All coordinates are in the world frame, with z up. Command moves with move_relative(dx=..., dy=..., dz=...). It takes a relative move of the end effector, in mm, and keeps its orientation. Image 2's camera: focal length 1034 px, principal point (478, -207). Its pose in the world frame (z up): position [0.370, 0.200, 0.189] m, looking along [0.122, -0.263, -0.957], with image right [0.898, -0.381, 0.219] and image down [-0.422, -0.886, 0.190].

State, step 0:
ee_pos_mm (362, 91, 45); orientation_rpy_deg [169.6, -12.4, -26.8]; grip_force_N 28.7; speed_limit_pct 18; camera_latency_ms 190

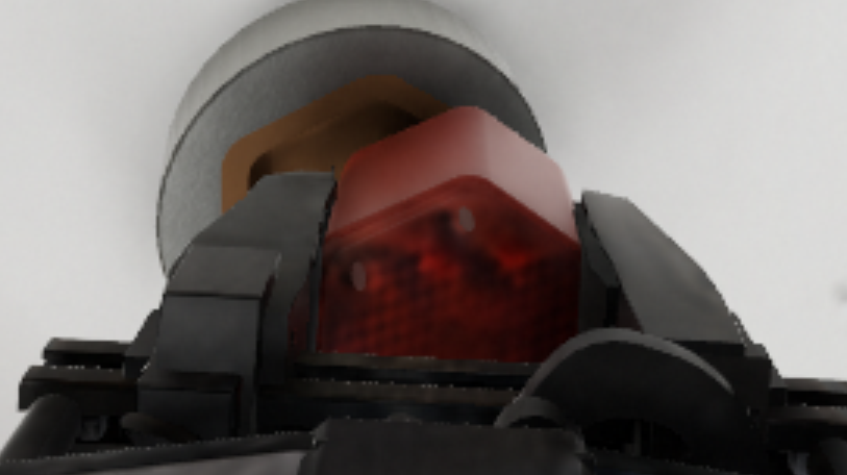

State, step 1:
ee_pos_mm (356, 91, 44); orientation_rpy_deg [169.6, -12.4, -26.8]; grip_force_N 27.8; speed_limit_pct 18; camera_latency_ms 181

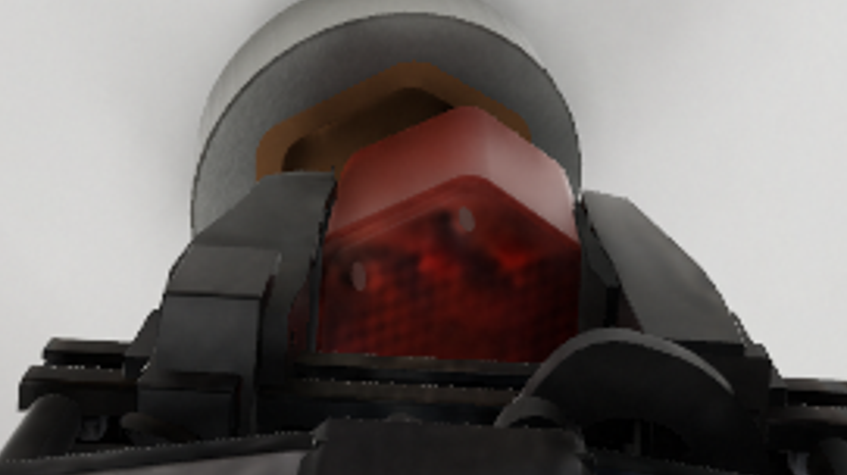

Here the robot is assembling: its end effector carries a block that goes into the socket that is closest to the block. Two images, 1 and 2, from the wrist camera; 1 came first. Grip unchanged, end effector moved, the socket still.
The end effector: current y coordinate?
91
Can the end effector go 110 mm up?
move_relative(dx=0, dy=0, dz=110)
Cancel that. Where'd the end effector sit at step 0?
(362, 91, 45)
